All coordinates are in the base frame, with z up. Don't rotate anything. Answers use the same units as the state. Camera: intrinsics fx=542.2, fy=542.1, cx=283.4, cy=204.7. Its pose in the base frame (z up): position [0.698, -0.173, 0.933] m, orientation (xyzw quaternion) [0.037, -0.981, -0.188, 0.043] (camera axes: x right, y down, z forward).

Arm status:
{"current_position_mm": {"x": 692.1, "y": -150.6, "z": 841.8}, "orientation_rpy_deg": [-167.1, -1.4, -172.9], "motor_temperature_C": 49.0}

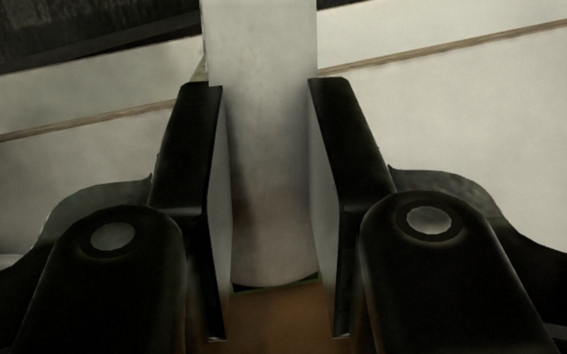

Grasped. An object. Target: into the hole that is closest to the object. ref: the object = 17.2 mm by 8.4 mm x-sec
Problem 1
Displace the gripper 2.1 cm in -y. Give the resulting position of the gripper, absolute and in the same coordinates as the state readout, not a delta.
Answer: {"x": 692.1, "y": -171.6, "z": 841.8}
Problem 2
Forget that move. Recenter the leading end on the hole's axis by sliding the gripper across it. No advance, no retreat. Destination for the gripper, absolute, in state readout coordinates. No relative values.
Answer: {"x": 692.1, "y": -150.6, "z": 834.6}
